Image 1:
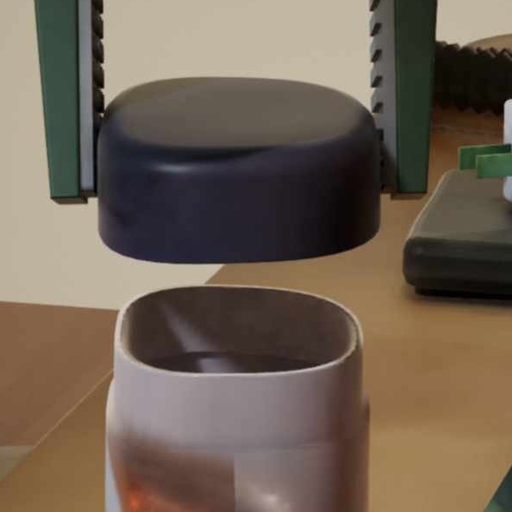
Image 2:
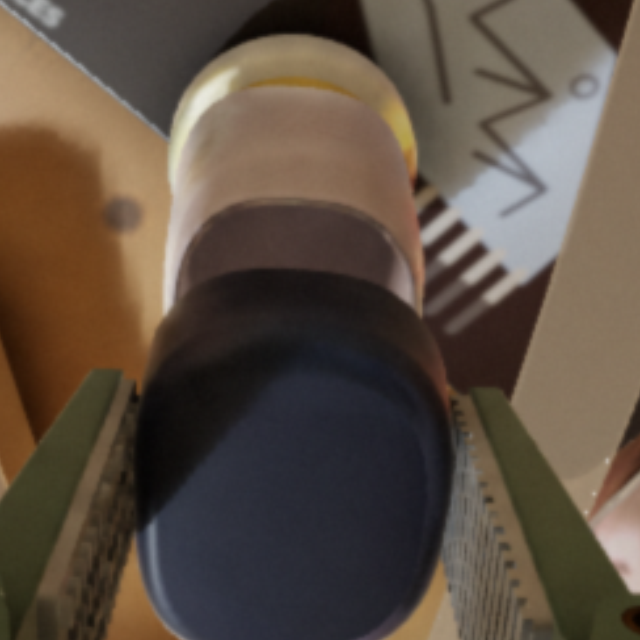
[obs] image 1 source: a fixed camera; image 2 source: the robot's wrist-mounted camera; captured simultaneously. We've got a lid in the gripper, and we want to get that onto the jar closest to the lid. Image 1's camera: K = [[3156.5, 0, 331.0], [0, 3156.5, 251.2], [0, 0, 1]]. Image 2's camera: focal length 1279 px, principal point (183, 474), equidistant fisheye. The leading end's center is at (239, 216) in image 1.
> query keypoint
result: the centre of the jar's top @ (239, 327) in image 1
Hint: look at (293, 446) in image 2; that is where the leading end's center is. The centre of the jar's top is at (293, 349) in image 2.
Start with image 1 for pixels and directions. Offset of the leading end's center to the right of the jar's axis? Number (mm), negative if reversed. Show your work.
Leading end at (239, 216), jar at (239, 327)
Gap along the axis ≈ 19.8 mm
Pushed straight on, it lands at (238, 334)
Its miss has a component of 0.3 px to the left
Scale that way ≈ 6.12 px/mm
Offset = 0.3 / 6.12 = 0.0 mm
Answer: 0.0
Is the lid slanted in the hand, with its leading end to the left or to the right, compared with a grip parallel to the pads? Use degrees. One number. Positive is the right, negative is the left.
-1
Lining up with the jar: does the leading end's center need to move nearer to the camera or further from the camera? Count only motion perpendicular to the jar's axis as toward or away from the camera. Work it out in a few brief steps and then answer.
Image 1: leading end at (239, 216), jar at (239, 327)
Image 2: leading end at (293, 446), jar at (293, 349)
Let g be the gap along the axis, d the offset away from image 1's camera, and s the offset to the right in image 1
s ≈ -0.1 mm
In image 1 it looks 17.9 mm out along the axis: 0.96 g + 0.27 d = 17.9
In image 2 it looks 14.3 mm out along the axis: 0.55 g - 0.84 d + 0.05 s = 14.3
Solving: g = 19.8 mm, d = -4.1 mm
Answer: Further
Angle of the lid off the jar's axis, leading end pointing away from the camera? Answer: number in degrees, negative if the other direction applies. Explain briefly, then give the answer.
Leading end at (239, 216)
10 mm back along its center line: (239, 156)
If it were straight, that would be at (240, 156)
The difference has a component of 0.1 px nearer to the camera
At about 1.38 px/mm, that's 0.1 / 1.38 = 0.1 mm
Its back end leans asin(0.1 / 10) = 1° that way, so its leading end points further from the camera
Answer: 1
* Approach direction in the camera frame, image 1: [-0.01, 0.97, 0.25]
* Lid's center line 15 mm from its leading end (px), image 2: (292, 512)
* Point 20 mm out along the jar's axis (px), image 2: (295, 424)
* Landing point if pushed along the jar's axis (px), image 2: (292, 371)
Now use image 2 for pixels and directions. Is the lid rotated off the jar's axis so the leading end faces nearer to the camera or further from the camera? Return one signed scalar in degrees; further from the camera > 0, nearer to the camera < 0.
0
